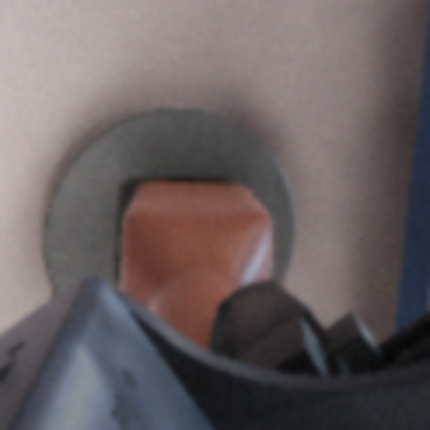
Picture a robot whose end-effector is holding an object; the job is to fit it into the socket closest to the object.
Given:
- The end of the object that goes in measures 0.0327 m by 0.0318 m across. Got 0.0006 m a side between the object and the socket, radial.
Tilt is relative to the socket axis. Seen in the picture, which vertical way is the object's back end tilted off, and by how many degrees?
Down, 2°
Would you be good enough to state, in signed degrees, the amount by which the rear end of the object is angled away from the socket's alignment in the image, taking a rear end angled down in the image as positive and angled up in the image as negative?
+2°
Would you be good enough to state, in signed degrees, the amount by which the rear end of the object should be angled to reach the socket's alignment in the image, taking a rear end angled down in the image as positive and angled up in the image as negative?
-2°
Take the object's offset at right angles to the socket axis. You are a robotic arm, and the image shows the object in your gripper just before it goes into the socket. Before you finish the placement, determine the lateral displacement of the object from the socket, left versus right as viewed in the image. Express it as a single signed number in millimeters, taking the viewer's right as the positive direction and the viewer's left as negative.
+3.1 mm
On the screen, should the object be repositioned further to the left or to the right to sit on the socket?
It should be repositioned further to the left.
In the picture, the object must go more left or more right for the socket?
More left
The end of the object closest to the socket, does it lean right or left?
It leans right.
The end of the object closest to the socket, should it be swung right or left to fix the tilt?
It should be swung left.
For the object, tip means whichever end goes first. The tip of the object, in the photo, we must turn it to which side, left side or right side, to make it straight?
left
